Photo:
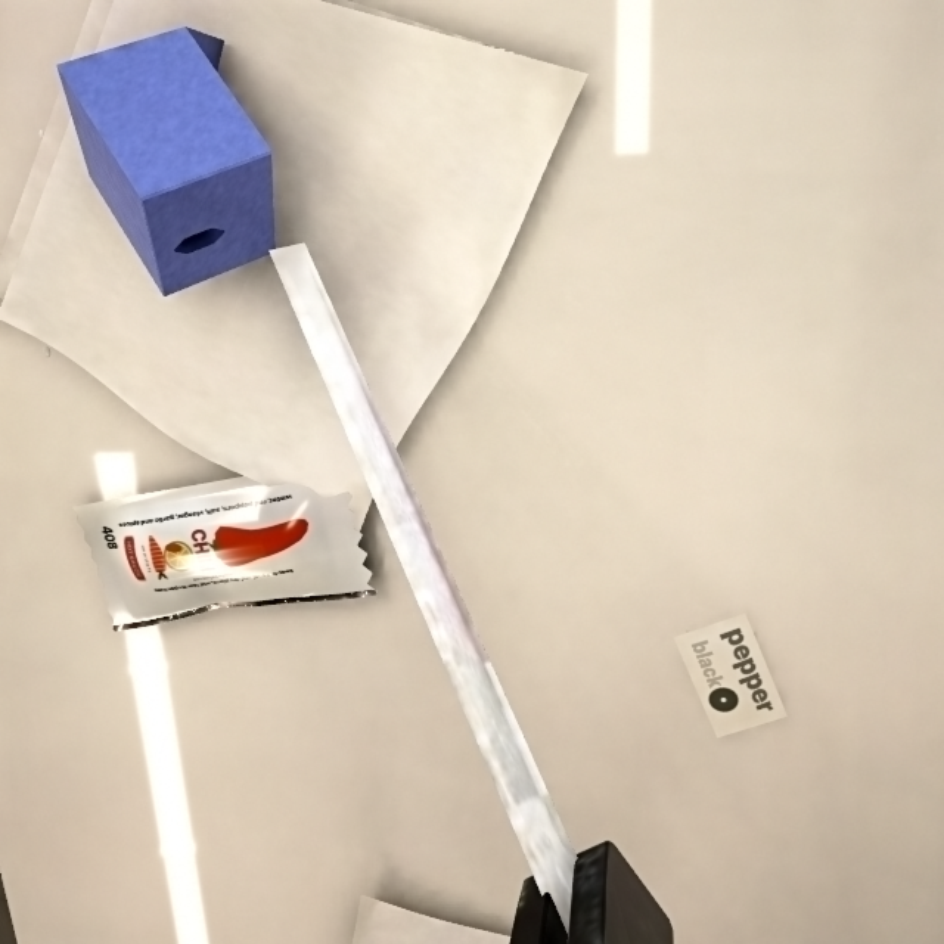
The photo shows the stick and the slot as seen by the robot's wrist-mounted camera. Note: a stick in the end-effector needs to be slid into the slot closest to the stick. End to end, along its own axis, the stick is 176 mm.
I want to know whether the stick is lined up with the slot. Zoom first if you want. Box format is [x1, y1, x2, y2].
[90, 130, 350, 390]
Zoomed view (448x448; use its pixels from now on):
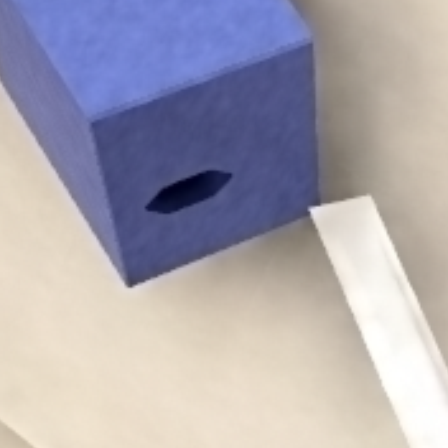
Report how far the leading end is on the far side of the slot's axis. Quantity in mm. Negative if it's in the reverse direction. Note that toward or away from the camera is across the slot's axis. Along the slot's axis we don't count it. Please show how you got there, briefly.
Leading end at (339, 201), slot at (189, 191)
Gap along the axis ≈ 11.3 mm
Pushed straight in, it lands at (298, 141)
Its miss has a component of 15.2 px farther from the camera
Scale that way ≈ 4.57 px/mm
Offset = 15.2 / 4.57 = 3.3 mm
Answer: 3.3
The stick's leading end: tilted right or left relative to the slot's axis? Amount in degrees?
9 degrees right
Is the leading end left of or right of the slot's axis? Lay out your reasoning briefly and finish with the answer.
Leading end at (339, 201), slot at (189, 191)
Gap along the axis ≈ 11.3 mm
Pushed straight in, it lands at (298, 141)
Its miss has a component of 119.2 px right
Scale that way ≈ 7.45 px/mm
Offset = 119.2 / 7.45 = 16.0 mm
Answer: Right
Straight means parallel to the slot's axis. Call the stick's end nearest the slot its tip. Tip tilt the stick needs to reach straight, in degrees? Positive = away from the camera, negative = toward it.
-5°
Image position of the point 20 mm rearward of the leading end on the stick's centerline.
(390, 318)
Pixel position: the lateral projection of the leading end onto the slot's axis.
(229, 254)
